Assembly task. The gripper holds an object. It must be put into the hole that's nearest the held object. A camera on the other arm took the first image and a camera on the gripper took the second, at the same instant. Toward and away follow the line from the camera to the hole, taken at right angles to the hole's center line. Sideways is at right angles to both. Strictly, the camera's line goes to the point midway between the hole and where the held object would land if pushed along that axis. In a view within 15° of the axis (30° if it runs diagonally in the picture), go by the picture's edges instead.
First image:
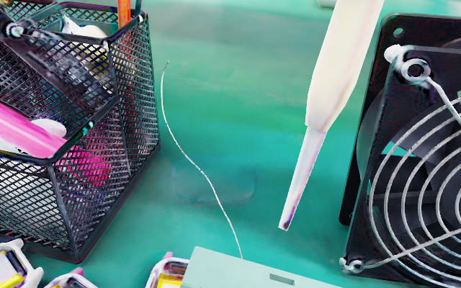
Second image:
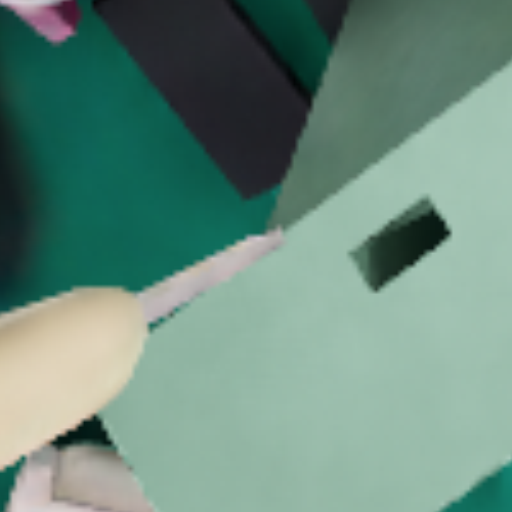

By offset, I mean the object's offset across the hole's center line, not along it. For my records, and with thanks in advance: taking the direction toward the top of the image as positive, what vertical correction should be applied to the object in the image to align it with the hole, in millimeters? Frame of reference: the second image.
-3.9 mm
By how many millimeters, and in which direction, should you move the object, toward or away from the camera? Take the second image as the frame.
4.1 mm toward the camera
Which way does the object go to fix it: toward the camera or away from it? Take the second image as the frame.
Toward the camera, 4.1 mm.
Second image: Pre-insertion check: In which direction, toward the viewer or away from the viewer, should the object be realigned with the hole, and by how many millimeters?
Toward the viewer, 4.1 mm
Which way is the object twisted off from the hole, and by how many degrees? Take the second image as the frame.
Clockwise, 16°
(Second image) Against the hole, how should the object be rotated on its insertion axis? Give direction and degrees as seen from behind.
Anticlockwise 16°
